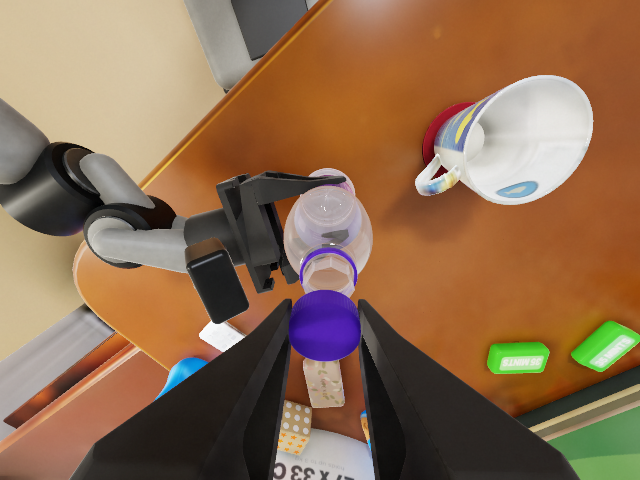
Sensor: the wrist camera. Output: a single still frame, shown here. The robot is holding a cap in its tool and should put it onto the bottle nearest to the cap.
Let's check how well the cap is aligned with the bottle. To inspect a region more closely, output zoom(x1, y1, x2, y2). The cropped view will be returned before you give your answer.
zoom(280, 230, 400, 350)
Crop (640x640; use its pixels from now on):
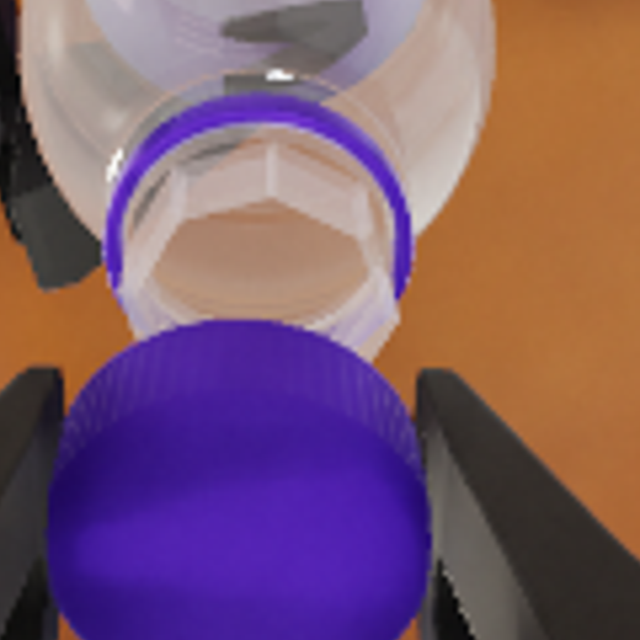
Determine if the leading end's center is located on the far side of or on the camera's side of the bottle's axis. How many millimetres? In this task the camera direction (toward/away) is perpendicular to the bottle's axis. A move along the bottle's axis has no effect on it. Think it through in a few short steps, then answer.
Leading end at [238, 465], bottle at [259, 308]
Gap along the axis ≈ 11.1 mm
Pushed straight on, it lands at [239, 384]
Its miss has a component of 76.5 px away from the camera
Scale that way ≈ 9.58 px/mm
Offset = 76.5 / 9.58 = 8.0 mm
Answer: far side, 8.0 mm
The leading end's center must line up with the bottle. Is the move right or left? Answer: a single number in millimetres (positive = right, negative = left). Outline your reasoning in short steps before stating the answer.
Leading end at [238, 465], bottle at [259, 308]
Gap along the axis ≈ 11.1 mm
Pushed straight on, it lands at [239, 384]
Its miss has a component of 19.7 px left
Scale that way ≈ 11.33 px/mm
Offset = 19.7 / 11.33 = 1.7 mm
Answer: 1.7
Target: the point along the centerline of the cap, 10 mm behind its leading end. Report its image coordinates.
[237, 557]
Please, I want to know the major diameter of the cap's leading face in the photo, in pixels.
360 px
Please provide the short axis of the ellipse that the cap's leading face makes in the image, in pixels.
281 px
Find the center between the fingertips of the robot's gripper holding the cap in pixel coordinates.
[239, 425]
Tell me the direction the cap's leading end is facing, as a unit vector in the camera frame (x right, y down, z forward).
[0.02, -0.42, 0.91]
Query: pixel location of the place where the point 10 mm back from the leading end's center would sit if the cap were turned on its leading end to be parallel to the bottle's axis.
[236, 552]
